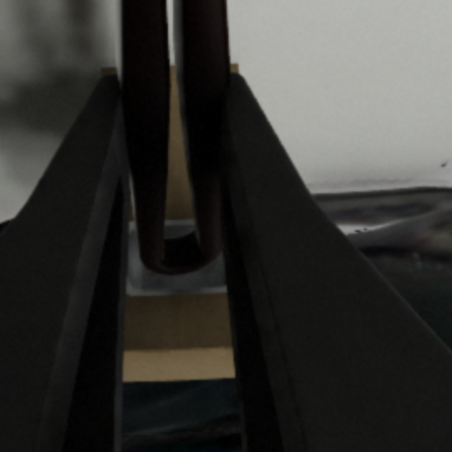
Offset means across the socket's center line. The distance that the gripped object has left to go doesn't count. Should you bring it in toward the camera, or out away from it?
Out away from it
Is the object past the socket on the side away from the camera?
No
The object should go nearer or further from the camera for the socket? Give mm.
Further, 2.4 mm.
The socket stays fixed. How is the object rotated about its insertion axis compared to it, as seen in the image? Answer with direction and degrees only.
counterclockwise 9 degrees
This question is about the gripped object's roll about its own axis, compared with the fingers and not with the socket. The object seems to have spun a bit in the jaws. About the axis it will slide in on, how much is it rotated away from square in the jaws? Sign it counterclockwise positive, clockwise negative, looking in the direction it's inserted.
10°
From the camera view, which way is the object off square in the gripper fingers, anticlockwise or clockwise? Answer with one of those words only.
anticlockwise
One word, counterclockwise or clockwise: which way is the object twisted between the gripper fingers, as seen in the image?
counterclockwise
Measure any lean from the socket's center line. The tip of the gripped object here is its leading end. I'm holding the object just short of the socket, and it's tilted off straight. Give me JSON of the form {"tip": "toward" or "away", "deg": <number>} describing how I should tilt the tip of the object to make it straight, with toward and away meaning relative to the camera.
{"tip": "away", "deg": 10}
